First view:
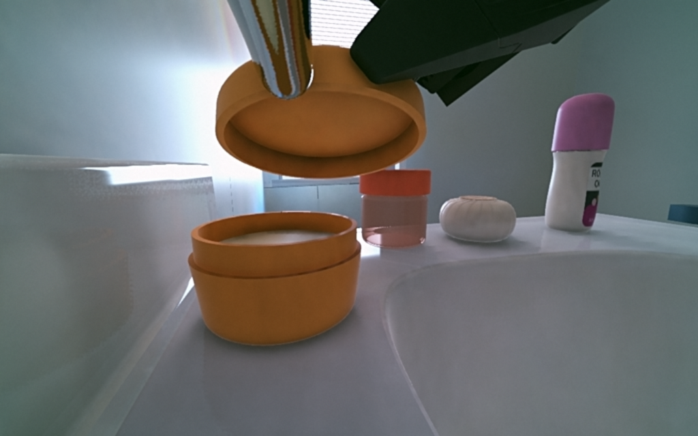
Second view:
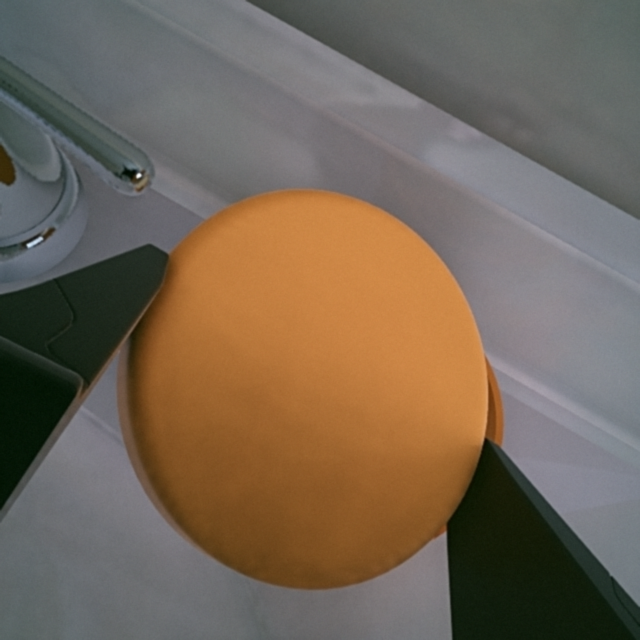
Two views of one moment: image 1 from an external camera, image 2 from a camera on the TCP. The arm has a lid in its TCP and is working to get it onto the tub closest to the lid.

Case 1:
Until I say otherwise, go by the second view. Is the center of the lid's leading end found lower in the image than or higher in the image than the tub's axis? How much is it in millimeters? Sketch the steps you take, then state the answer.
Lower end at (307, 383), tub at (377, 400)
Gap along the axis ≈ 30.7 mm
Pushed straight on, it lands at (285, 424)
Its miss has a component of 28.7 px down in the image
Scale that way ≈ 3.97 px/mm
Offset = 28.7 / 3.97 = 7.2 mm
Final answer: 7.2 mm lower
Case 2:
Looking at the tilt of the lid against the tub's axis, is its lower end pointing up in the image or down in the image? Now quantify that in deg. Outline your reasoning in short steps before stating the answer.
Lower end at (307, 383)
10 mm back along its center line: (330, 379)
If it were straight, that would be at (316, 366)
The difference has a component of 11.0 px down in the image
At about 5.16 px/mm, that's 11.0 / 5.16 = 2.1 mm
Its tail end leans asin(2.1 / 10) = 12° that way, so its lower end points up in the image
Final answer: 12° up
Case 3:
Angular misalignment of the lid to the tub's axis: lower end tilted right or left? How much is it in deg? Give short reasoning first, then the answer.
Lower end at (307, 383)
10 mm back along its center line: (330, 379)
If it were straight, that would be at (316, 366)
The difference has a component of 15.0 px right
At about 5.37 px/mm, that's 15.0 / 5.37 = 2.8 mm
Its tail end leans asin(2.8 / 10) = 16° that way, so its lower end points left
Final answer: 16° left
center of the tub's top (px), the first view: (279, 223)
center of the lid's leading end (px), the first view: (324, 149)
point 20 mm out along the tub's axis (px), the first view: (277, 177)
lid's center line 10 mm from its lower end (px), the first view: (323, 124)
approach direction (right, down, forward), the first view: [0.00, 0.98, 0.19]
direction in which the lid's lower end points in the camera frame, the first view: [0.05, 0.98, -0.17]
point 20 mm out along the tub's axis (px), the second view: (400, 374)
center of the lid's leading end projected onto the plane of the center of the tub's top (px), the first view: (326, 229)
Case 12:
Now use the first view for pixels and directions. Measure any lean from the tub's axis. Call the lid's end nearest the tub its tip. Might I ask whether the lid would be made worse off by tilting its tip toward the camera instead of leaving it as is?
Yes
